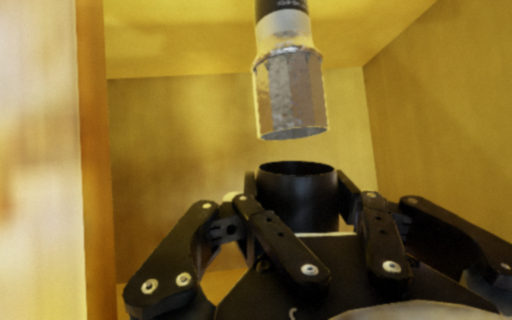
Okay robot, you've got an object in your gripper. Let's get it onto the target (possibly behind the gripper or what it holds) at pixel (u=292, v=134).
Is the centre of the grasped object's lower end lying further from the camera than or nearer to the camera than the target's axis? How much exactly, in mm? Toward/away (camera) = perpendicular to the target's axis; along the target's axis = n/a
Can't tell exactly from this view: somewhere between 22.0 mm nearer and 3.0 mm nearer. I'd look again from closer, or from another side.

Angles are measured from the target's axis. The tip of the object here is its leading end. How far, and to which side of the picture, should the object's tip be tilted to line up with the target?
7° to the left

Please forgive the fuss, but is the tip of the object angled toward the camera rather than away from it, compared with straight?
Yes

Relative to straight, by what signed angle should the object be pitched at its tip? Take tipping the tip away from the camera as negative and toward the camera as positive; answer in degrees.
-13°
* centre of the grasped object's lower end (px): x=295, y=166
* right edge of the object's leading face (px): x=335, y=167
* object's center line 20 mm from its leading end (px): x=295, y=195
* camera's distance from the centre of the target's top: 16.9 cm
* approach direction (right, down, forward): [-0.09, -0.99, 0.07]
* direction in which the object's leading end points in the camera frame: [-0.01, -0.98, -0.17]
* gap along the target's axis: 23.2 mm
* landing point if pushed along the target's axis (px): x=291, y=132
